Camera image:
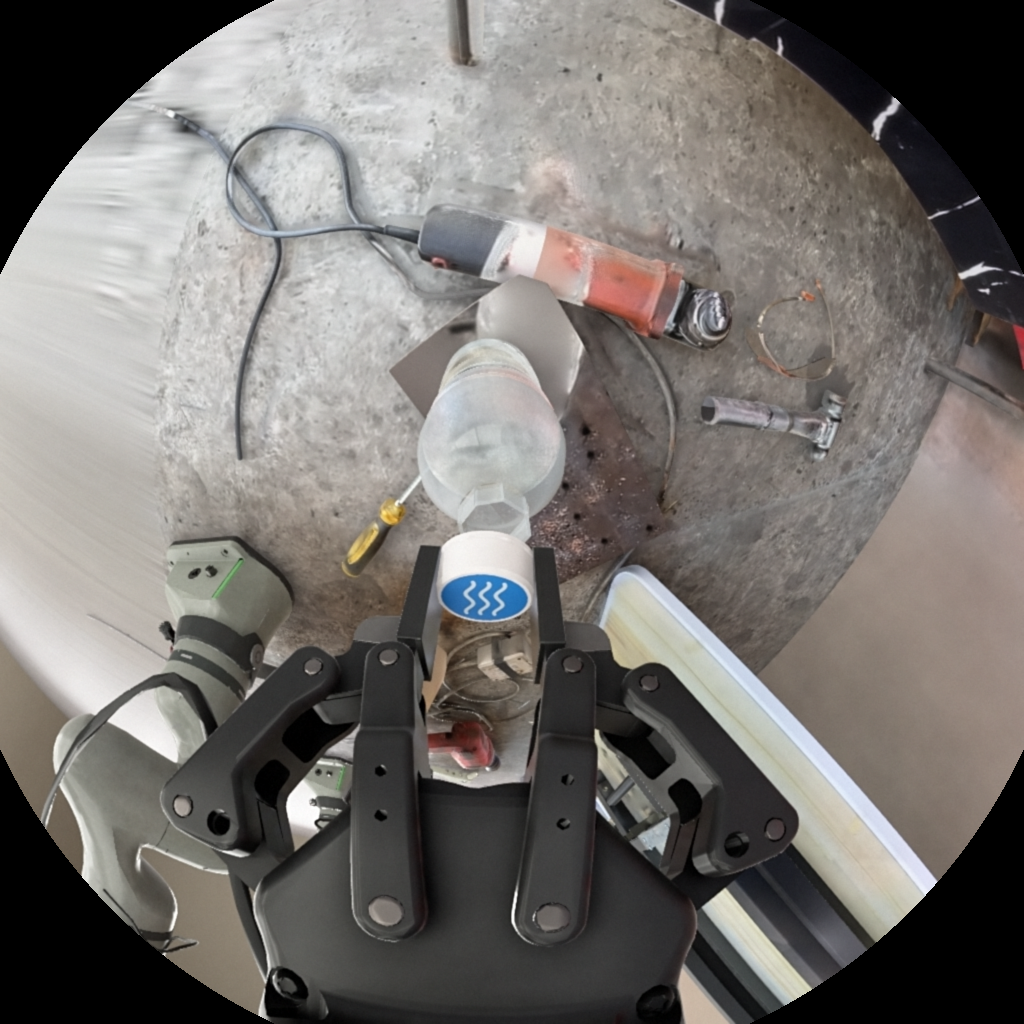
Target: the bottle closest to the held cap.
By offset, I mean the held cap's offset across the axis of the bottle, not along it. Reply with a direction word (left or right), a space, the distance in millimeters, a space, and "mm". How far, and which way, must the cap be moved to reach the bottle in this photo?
right 3 mm
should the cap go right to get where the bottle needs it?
yes
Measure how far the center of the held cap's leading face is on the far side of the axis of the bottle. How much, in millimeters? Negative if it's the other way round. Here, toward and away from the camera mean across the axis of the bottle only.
+4
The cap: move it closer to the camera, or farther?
Closer
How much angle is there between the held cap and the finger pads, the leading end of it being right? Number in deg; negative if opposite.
0
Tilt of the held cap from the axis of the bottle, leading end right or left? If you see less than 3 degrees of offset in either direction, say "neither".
right
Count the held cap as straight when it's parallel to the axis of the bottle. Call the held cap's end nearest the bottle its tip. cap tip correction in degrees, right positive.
-4
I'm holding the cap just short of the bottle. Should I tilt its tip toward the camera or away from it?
Away from the camera.
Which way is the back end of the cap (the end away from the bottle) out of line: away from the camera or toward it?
Away from the camera
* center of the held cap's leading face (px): [486, 563]
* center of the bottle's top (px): [494, 529]
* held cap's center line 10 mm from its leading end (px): [485, 588]
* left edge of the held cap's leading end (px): [438, 562]
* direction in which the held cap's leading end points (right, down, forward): [0.01, -0.70, 0.71]
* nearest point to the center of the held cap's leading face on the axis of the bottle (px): [496, 553]
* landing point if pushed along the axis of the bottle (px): [486, 539]
